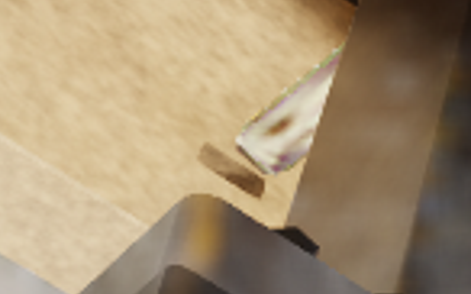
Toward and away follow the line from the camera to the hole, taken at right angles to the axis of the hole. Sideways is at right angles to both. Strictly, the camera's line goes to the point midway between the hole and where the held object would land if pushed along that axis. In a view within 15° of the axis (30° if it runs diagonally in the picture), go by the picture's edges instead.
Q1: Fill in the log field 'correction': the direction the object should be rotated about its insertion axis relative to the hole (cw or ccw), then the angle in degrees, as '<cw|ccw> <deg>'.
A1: ccw 13
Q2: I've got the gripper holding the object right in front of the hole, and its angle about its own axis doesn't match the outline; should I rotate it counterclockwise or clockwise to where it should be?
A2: Rotate it 13° counterclockwise.
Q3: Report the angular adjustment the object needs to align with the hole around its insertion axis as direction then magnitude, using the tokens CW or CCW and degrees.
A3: CCW 13
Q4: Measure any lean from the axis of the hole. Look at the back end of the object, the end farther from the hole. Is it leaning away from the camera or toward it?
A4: Toward it
